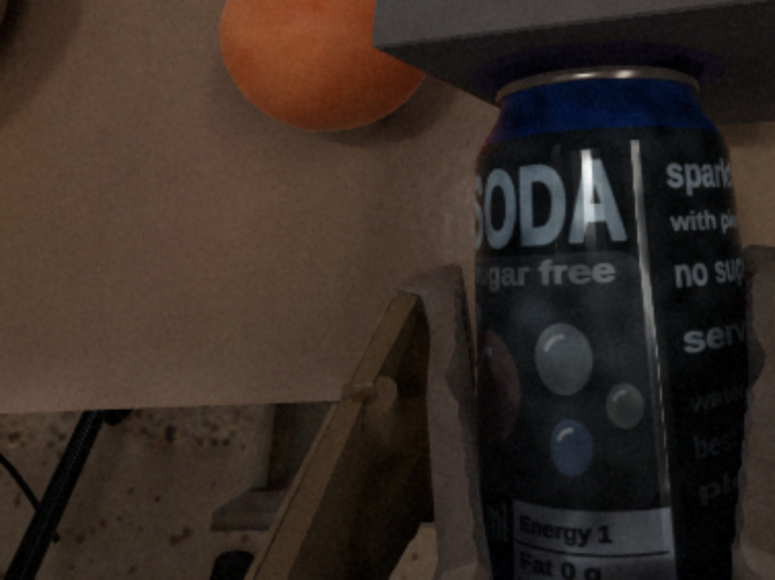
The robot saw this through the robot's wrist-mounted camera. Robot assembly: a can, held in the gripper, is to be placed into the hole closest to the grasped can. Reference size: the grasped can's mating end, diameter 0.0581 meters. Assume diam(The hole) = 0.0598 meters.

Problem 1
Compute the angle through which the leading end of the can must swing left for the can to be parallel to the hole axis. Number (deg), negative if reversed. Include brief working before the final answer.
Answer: Leading end at (596, 90)
50 mm back along its center line: (609, 292)
If it were straight, that would be at (606, 292)
The difference has a component of 3.4 px right
At about 4.1 px/mm, that's 3.4 / 4.1 = 0.8 mm
Its tail end leans asin(0.8 / 50) = 1° that way, so its leading end points left
So: -1

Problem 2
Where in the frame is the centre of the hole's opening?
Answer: (597, 78)

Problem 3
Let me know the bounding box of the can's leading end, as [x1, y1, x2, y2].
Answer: [496, 64, 697, 109]

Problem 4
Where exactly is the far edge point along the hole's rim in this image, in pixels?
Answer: (598, 100)

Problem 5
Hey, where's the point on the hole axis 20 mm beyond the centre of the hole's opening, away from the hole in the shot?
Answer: (601, 151)

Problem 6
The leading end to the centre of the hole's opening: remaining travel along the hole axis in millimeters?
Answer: 4.4 mm

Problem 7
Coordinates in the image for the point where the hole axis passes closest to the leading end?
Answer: (598, 94)

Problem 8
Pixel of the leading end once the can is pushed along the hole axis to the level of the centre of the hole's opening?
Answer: (596, 74)
